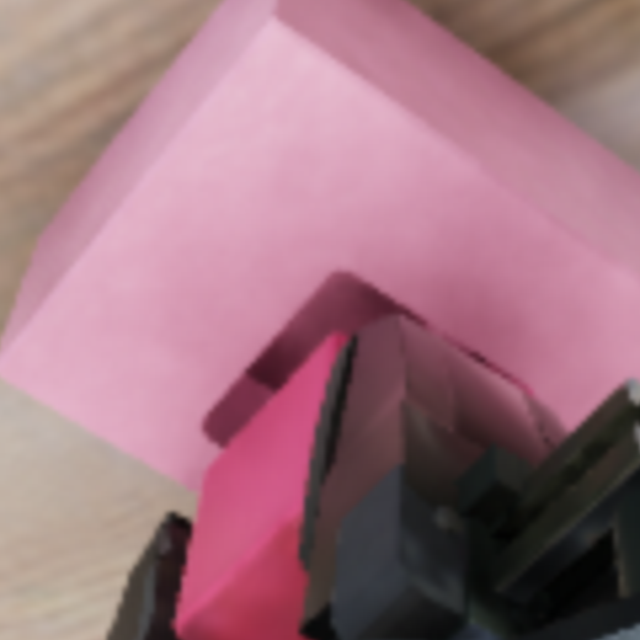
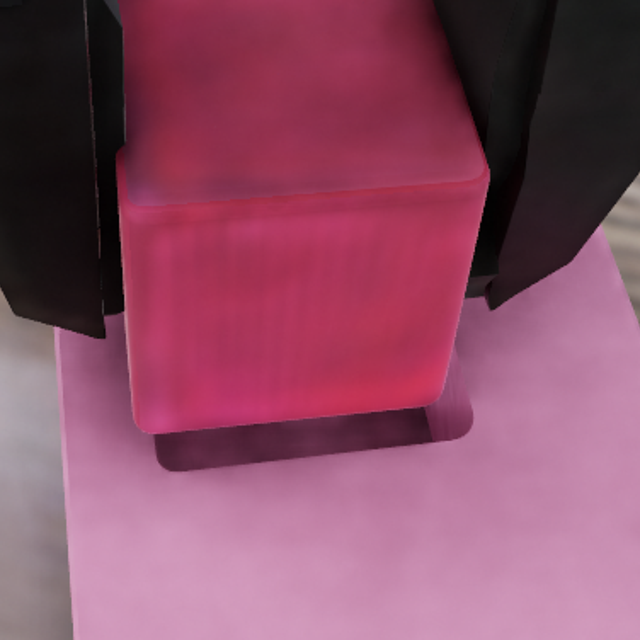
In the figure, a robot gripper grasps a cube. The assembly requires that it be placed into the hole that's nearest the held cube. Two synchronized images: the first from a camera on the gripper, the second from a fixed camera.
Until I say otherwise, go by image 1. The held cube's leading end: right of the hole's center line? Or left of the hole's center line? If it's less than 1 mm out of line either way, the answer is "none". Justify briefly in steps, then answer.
Leading end at [361, 463], hole at [367, 415]
Gap along the axis ≈ 5.5 mm
Pushed straight in, it lands at [362, 435]
Its miss has a component of 4.7 px left
Scale that way ≈ 7.9 px/mm
Offset = 4.7 / 7.9 = 0.6 mm
Final answer: none
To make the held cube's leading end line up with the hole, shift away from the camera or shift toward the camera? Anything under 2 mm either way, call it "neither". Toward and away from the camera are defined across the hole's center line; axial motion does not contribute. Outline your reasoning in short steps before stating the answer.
Image 1: leading end at [361, 463], hole at [367, 415]
Image 2: leading end at [272, 305], hole at [296, 326]
Let g be the gap along the axis, d the offset away from image 1's camera, and s the offset to the right in image 1
s ≈ -0.6 mm
In image 1 it looks 6.0 mm out along the axis: 0.63 g + 0.78 d = 6.0
In image 2 it looks 1.9 mm out along the axis: 0.63 g - 0.59 d - 0.5 s = 1.9
Solving: g = 5.5 mm, d = 3.2 mm
Final answer: Toward
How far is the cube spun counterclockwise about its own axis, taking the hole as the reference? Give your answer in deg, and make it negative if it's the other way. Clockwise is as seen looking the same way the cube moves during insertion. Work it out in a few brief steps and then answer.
Across its leading end, its midline runs from [262, 400] to [455, 521]
Matched to the hole, that would run from [262, 401] to [456, 520]
So it's rolled about 1° clockwise
Final answer: -1
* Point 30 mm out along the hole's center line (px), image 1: [365, 585]
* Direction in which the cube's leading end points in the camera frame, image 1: [0.02, -0.47, 0.88]
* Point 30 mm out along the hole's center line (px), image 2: [313, 107]
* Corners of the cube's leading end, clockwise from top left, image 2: [114, 207], [390, 189], [448, 414], [135, 441]
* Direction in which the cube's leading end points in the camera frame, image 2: [-0.04, 0.60, 0.80]
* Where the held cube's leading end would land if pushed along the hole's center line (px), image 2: [270, 339]
